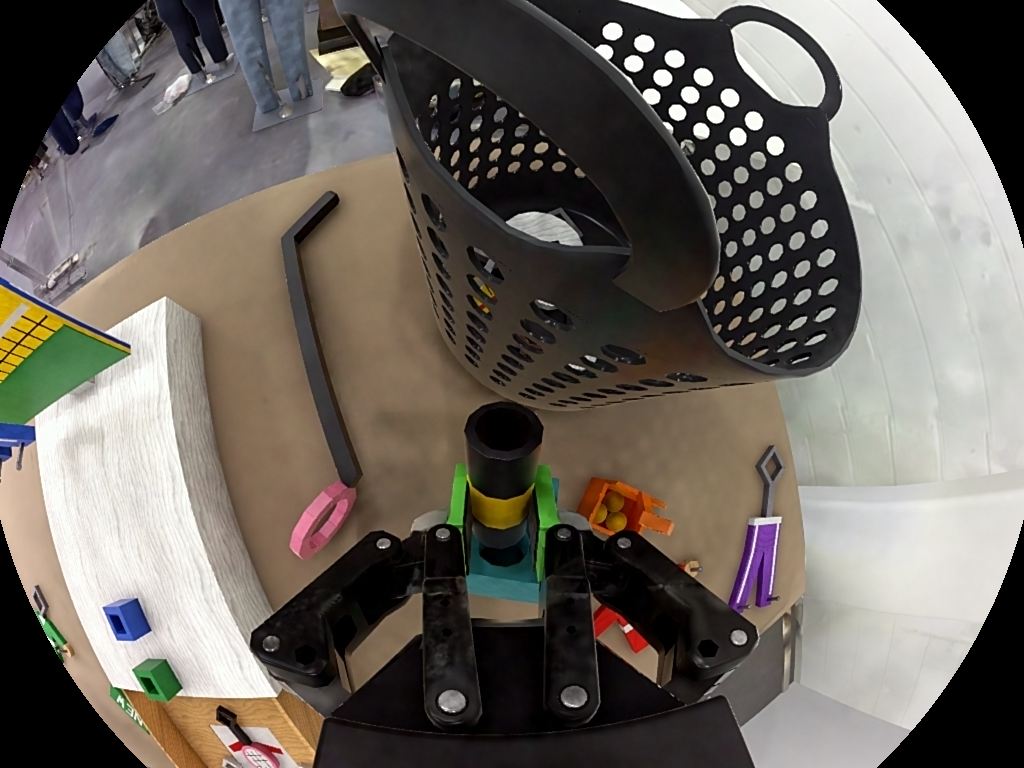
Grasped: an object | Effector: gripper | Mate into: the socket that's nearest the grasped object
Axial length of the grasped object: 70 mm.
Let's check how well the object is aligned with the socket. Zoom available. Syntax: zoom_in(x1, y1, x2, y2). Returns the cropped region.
zoom_in(380, 400, 620, 640)
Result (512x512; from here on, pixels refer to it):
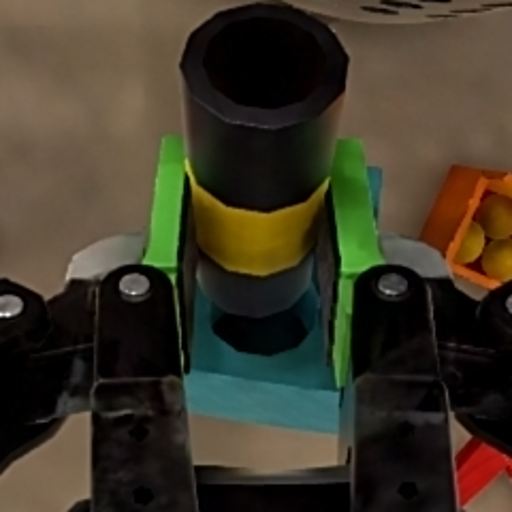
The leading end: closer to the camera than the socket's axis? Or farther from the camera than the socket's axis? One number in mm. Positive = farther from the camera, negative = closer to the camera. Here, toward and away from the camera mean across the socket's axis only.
3.9
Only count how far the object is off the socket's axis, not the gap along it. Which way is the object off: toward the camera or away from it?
Away from the camera, 3.9 mm.
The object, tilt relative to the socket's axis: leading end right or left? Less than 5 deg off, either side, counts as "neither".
neither
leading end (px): (253, 265)
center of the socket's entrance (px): (262, 303)
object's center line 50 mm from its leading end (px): (260, 136)
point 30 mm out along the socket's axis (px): (266, 243)
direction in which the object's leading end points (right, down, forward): [-0.05, 0.75, 0.66]
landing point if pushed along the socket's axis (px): (252, 288)
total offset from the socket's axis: 4.6 mm
